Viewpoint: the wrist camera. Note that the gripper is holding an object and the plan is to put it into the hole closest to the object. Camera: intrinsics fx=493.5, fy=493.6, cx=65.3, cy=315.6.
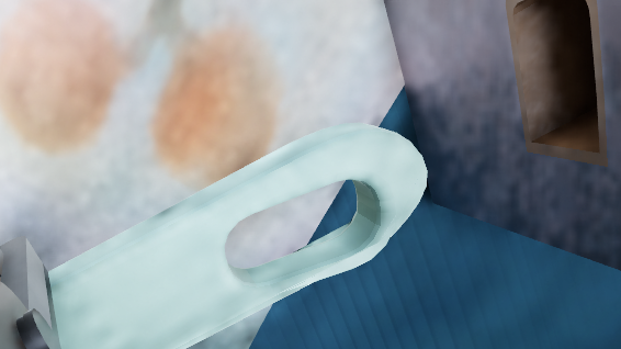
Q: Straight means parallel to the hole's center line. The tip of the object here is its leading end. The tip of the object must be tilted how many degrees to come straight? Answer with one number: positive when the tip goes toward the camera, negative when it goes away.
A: -4°
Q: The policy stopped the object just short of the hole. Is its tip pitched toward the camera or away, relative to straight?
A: Its tip is pitched toward the camera.
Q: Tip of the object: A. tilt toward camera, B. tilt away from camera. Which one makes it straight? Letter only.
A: B
